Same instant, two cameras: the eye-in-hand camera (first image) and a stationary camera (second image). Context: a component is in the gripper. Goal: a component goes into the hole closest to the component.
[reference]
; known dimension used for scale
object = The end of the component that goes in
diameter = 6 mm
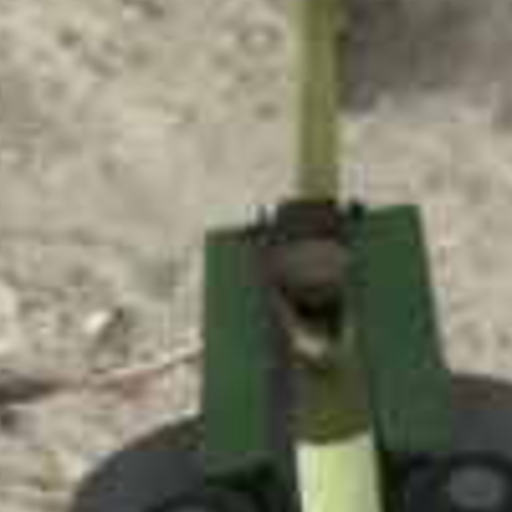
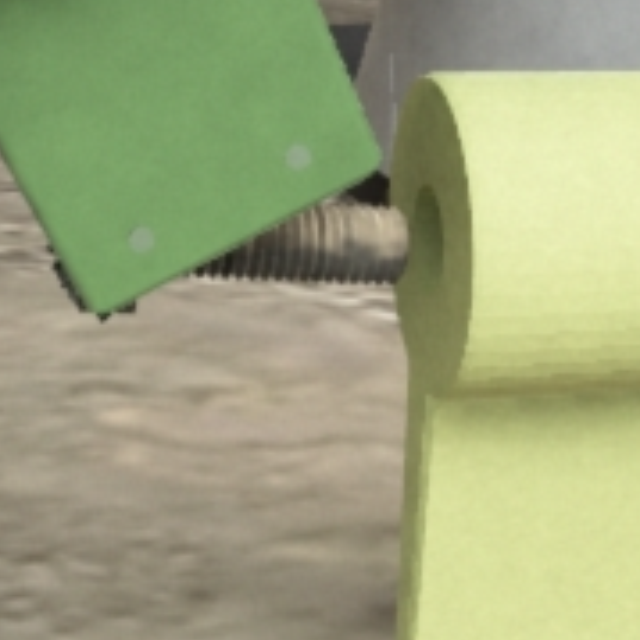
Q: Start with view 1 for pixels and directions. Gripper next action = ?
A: Swing the component's rear end 5° to the far side, pivoting on its leading end. Then slide it straight in.
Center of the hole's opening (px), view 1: (317, 343)
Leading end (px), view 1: (317, 331)
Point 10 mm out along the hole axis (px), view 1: (315, 302)
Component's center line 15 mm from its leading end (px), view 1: (313, 279)
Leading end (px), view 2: (399, 246)
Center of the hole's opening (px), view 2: (427, 241)
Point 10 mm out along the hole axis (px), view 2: (300, 245)
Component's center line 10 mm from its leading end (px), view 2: (272, 240)
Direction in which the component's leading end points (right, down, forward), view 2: [0.94, -0.05, 0.33]
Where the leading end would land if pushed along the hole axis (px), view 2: (427, 245)
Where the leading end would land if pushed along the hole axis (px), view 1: (318, 339)
